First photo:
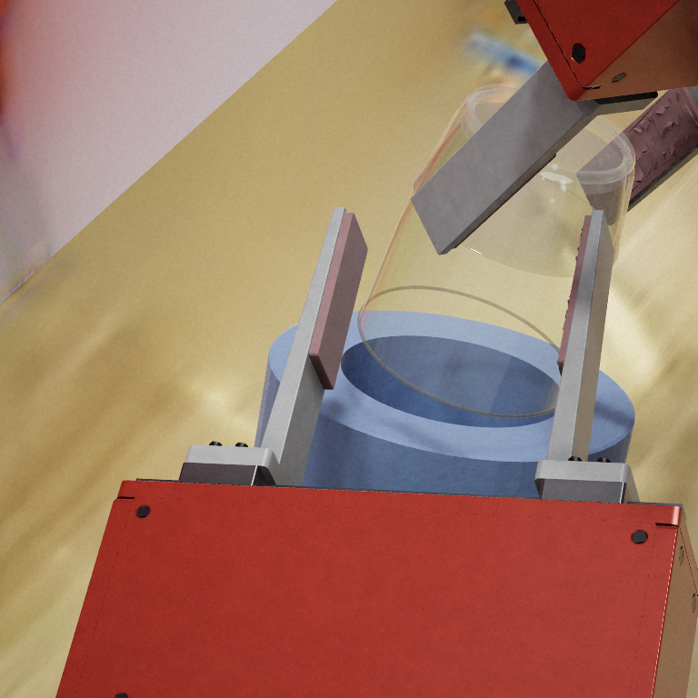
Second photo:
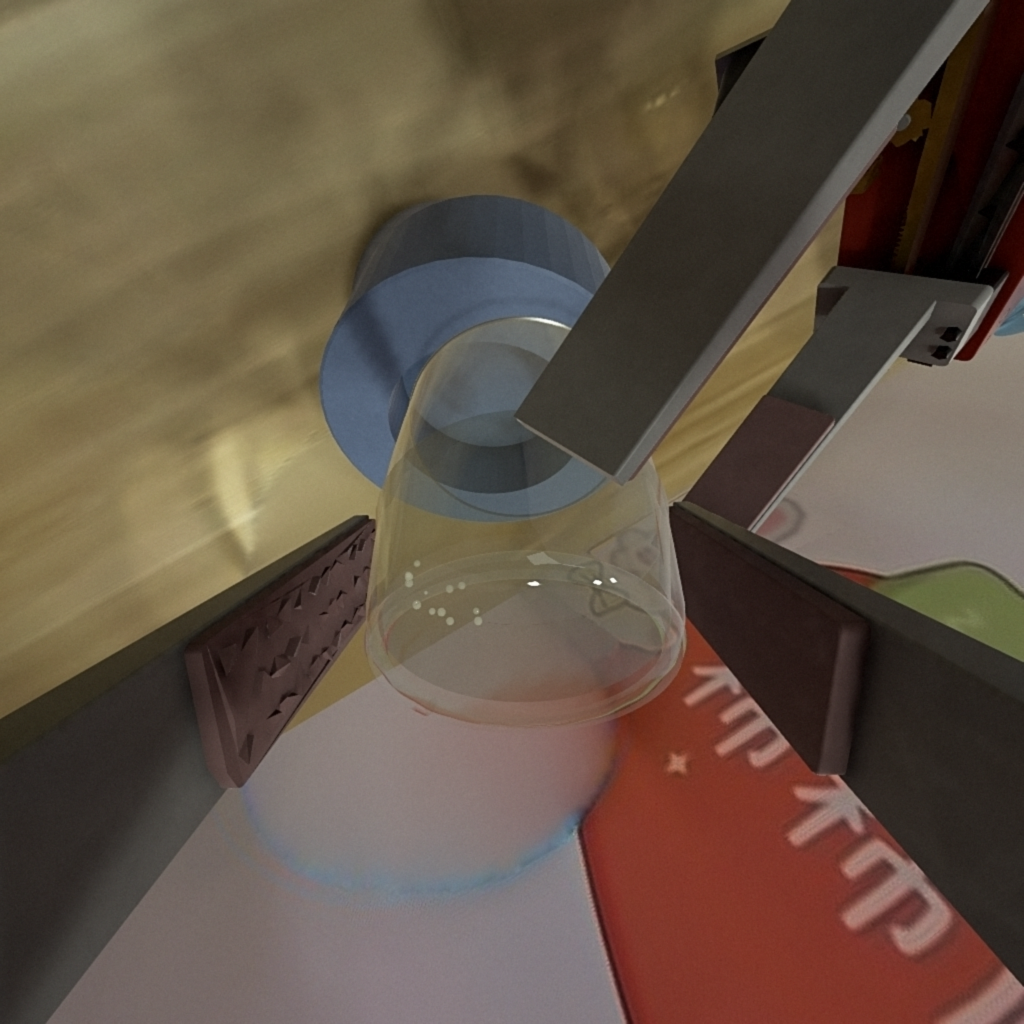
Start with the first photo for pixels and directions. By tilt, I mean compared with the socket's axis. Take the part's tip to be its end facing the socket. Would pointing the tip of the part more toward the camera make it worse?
No
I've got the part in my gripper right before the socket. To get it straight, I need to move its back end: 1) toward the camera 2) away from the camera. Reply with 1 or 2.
2
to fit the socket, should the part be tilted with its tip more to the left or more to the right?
right
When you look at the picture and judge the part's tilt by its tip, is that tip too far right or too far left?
The tip is too far left.
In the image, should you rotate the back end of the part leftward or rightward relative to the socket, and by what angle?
Leftward, 9°
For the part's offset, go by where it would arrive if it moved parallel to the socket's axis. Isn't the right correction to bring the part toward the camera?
No
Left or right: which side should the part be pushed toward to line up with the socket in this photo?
left
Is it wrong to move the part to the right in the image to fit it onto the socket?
Yes
